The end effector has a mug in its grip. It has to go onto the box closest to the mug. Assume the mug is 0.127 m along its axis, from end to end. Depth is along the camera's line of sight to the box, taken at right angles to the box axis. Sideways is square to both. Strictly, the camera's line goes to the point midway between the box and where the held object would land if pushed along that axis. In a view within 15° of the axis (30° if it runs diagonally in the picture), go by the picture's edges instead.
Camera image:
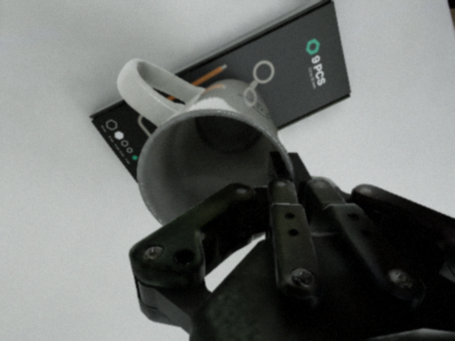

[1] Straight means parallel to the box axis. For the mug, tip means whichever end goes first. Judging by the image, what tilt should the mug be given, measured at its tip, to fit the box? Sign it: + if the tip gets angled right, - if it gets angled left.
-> -11°
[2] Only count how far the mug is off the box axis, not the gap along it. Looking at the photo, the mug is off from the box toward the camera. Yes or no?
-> No
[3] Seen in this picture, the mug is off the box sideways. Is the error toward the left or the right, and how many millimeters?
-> Toward the left, 4 mm
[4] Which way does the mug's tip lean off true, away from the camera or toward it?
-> Away
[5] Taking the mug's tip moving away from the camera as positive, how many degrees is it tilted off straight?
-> 9°
